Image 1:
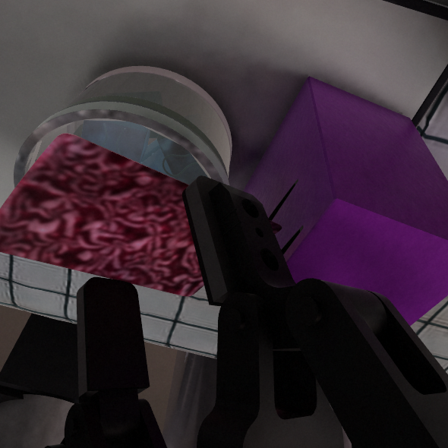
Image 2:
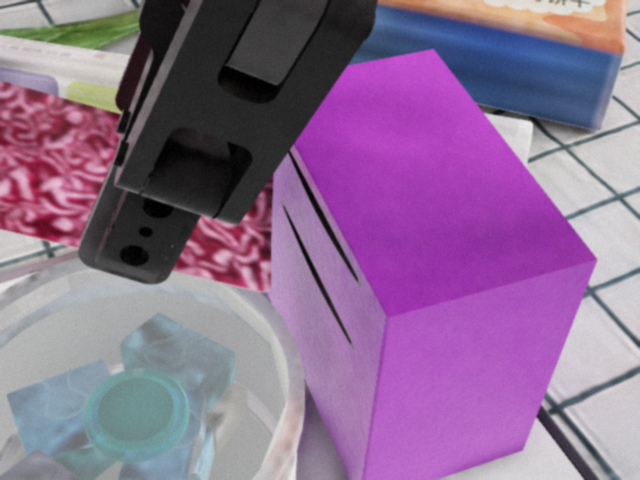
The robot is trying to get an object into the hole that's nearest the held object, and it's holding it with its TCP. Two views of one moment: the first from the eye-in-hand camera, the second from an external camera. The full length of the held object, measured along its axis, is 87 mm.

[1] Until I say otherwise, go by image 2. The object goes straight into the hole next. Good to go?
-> No. Swing the object's back end 27° toward the bottom of the picture, pivoting on its leading end. Then push it straight in.
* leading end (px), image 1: (233, 263)
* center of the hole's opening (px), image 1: (265, 274)
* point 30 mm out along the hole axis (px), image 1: (196, 250)
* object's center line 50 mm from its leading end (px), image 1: (126, 227)
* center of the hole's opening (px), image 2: (318, 209)
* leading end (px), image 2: (272, 222)
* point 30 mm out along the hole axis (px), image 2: (215, 234)
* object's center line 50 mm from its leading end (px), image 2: (92, 177)
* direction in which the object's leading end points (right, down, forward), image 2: [0.94, 0.23, 0.25]
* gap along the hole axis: 13.7 mm
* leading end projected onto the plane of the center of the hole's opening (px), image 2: (318, 211)
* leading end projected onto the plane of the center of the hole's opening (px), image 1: (264, 274)
